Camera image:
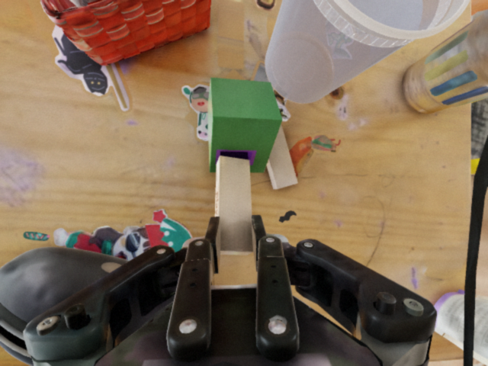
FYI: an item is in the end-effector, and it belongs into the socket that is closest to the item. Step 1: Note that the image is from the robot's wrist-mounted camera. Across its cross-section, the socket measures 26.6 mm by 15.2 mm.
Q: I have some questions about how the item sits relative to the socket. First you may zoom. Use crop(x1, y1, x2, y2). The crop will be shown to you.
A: crop(150, 120, 320, 290)
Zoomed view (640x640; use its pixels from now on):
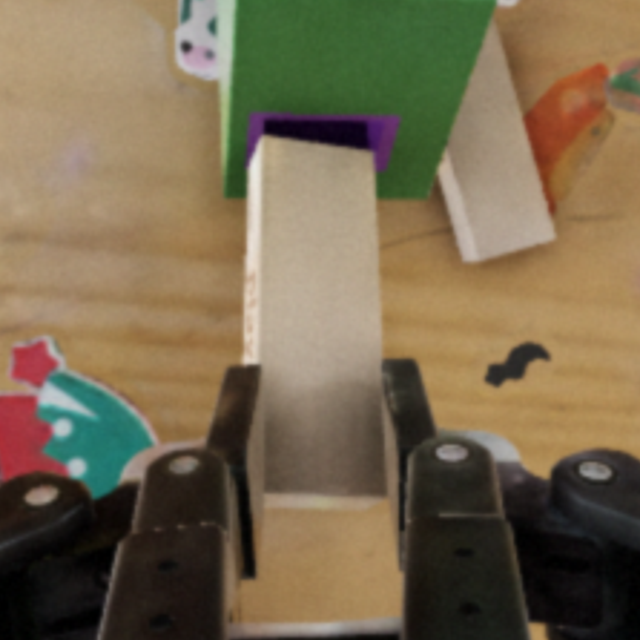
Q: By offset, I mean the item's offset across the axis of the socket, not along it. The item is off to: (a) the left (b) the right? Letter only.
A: a
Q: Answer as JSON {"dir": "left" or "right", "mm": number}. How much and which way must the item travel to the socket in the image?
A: {"dir": "right", "mm": 3}
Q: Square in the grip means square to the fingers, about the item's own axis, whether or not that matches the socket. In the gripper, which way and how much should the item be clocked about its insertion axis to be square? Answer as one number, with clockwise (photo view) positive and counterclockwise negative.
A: -17°
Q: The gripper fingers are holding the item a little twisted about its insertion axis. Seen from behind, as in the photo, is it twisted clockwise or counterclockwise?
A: Clockwise
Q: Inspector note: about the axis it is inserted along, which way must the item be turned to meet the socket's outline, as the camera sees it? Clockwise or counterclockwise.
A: counterclockwise
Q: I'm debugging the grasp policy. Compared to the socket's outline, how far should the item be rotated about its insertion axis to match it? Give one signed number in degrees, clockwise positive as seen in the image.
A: -8°
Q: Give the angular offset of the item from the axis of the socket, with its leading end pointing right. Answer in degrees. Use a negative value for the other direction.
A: +5
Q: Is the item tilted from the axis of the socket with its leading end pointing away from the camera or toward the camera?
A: toward
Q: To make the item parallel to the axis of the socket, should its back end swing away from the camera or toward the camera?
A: toward
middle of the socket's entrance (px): (321, 143)
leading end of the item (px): (310, 158)
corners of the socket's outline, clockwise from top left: (264, 118), (385, 121), (373, 166), (259, 164)
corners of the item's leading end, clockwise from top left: (261, 133), (374, 150), (355, 180), (248, 166)
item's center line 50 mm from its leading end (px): (312, 375)
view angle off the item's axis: 58°
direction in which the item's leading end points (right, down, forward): [-0.03, -0.90, 0.44]
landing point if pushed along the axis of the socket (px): (309, 144)
